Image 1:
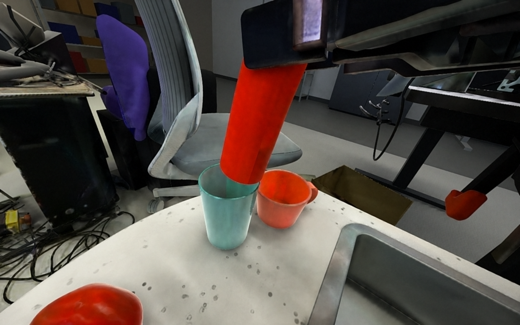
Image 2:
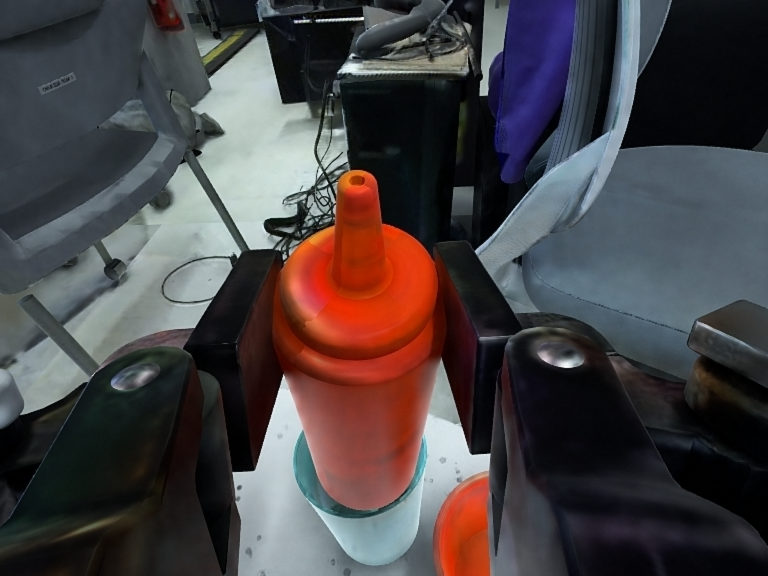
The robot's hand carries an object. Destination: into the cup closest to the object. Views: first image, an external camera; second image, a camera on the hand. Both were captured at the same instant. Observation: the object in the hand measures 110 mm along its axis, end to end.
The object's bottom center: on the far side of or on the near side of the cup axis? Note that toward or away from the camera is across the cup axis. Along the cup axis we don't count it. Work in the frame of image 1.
Near side

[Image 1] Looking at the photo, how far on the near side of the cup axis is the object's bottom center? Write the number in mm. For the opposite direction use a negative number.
1.7

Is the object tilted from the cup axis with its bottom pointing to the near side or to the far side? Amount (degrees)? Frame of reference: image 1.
Far side, 2°

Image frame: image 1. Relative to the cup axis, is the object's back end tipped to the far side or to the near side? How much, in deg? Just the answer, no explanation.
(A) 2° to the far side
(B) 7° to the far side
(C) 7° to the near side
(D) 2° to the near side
D

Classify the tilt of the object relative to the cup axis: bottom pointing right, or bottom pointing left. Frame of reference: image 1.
Left

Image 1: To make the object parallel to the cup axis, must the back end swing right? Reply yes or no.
No
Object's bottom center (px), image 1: (241, 169)
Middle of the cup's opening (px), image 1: (230, 178)
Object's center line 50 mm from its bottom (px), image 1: (267, 107)
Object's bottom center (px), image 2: (366, 454)
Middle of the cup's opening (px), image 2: (359, 449)
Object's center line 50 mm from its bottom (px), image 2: (368, 398)
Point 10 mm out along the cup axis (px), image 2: (356, 435)
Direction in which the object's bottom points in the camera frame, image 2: [-0.04, 0.58, 0.81]
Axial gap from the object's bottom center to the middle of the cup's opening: 9.9 mm
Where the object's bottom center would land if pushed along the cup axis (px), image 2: (369, 469)
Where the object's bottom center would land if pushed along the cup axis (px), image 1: (240, 180)
